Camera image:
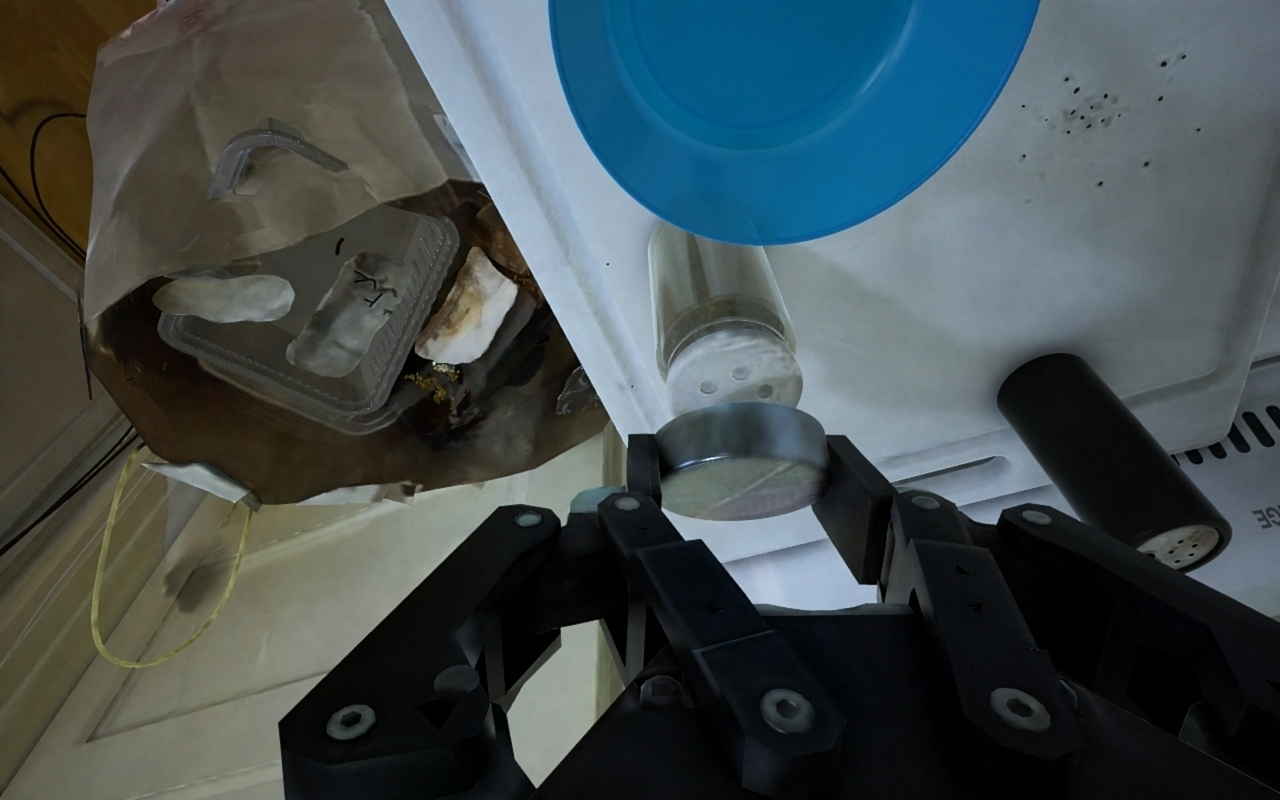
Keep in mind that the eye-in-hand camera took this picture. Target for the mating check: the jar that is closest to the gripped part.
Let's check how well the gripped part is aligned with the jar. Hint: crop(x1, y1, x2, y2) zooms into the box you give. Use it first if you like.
crop(580, 260, 840, 520)
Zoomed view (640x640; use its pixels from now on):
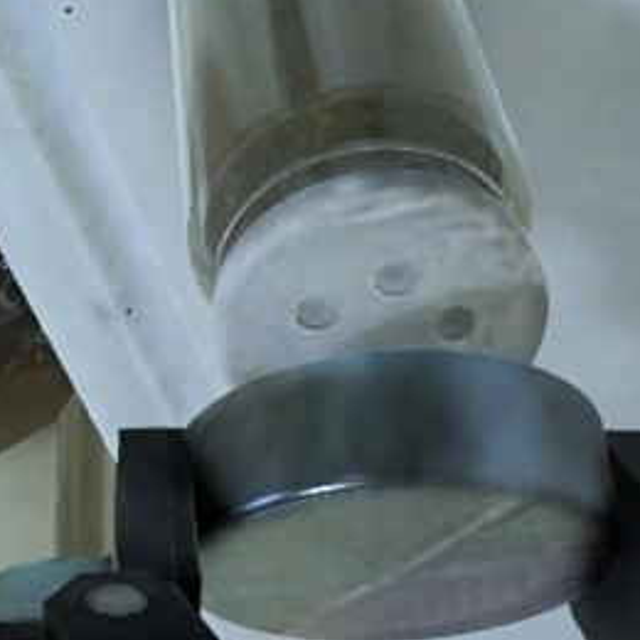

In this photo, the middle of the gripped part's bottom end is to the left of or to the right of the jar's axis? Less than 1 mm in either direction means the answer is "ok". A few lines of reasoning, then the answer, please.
Leading end at (384, 449), jar at (381, 335)
Gap along the axis ≈ 18.0 mm
Pushed straight on, it lands at (362, 339)
Its miss has a component of 19.5 px left
Scale that way ≈ 8.84 px/mm
Offset = 19.5 / 8.84 = 2.2 mm
So: left

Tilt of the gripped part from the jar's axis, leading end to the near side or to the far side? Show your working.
Leading end at (384, 449)
10 mm back along its center line: (393, 537)
If it were straight, that would be at (398, 518)
The difference has a component of 22.4 px to the far side
At about 6.68 px/mm, that's 22.4 / 6.68 = 3.4 mm
Its tail end leans asin(3.4 / 10) = 20° that way, so its leading end points to the near side
So: near side

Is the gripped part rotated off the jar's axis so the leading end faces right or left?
right
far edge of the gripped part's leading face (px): (409, 527)
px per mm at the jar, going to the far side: 6.6
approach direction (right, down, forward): [-0.03, -0.64, 0.76]
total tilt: 20°
